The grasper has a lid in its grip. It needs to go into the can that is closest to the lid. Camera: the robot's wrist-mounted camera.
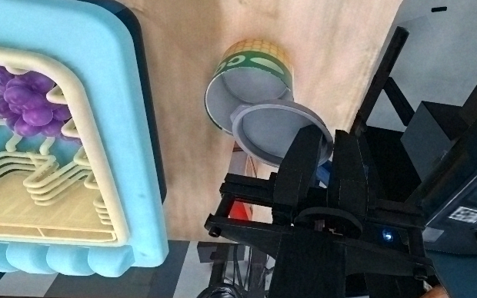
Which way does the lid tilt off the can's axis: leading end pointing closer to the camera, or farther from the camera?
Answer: Closer
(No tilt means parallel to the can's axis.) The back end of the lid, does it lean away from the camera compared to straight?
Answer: Yes
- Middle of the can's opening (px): (250, 105)
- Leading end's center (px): (285, 131)
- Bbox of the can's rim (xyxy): [206, 67, 292, 137]
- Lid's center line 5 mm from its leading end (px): (283, 137)
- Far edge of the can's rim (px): (248, 137)
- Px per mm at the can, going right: 1.4
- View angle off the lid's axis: 53°
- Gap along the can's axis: 29 mm
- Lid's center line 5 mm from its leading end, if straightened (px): (284, 136)
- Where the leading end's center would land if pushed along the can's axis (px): (285, 105)
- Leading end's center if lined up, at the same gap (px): (245, 131)
